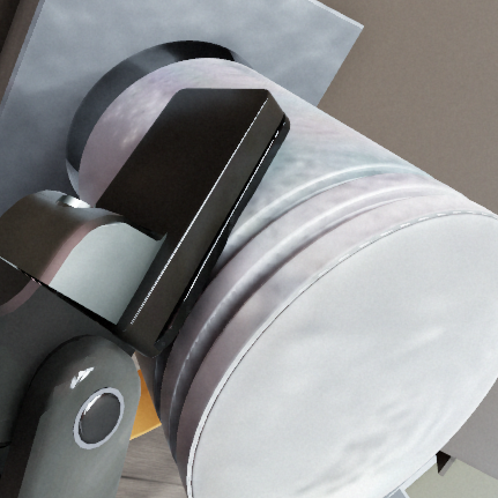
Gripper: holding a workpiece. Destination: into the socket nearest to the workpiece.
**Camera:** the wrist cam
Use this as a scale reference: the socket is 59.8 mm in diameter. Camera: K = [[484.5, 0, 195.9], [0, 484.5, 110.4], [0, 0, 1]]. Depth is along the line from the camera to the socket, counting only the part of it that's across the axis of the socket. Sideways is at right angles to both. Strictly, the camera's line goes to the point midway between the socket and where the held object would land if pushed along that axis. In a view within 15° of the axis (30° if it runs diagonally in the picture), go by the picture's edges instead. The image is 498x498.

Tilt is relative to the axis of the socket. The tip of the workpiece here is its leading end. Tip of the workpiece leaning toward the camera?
No
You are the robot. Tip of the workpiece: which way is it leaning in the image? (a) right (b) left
b
